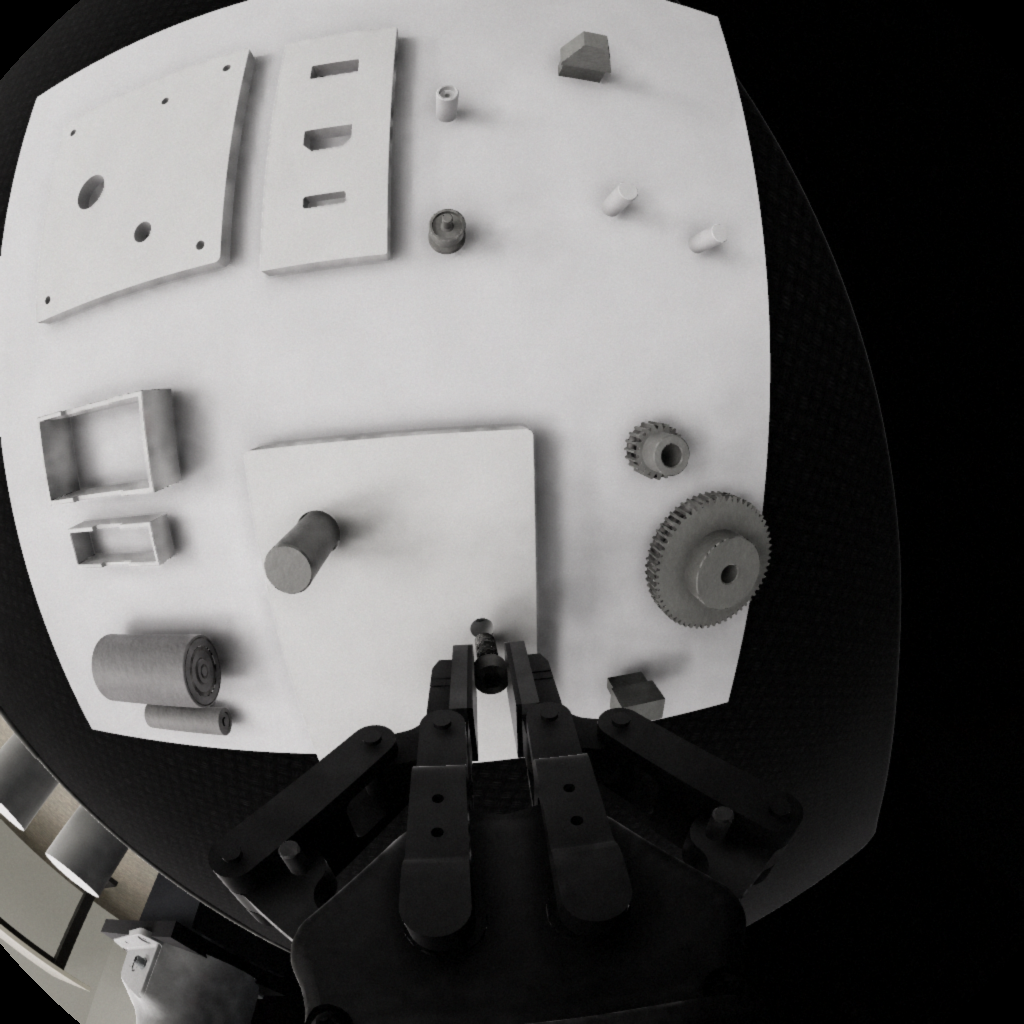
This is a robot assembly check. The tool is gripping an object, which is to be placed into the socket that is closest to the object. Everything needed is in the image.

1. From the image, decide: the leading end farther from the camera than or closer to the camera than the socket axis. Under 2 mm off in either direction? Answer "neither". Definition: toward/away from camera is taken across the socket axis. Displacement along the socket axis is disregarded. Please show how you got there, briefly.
Leading end at [484, 640], socket at [482, 628]
Gap along the axis ≈ 0.4 mm
Pushed straight in, it lands at [484, 640]
Its miss has a component of 12.0 px farther from the camera
Scale that way ≈ 2.18 px/mm
Offset = 12.0 / 2.18 = 5.5 mm
Final answer: Farther
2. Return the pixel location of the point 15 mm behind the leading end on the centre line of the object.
[488, 660]
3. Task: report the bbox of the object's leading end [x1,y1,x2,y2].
[474, 631, 494, 649]
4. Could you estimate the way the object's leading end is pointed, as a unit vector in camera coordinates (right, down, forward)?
[-0.14, -0.24, 0.96]
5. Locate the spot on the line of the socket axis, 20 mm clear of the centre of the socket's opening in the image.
[486, 656]
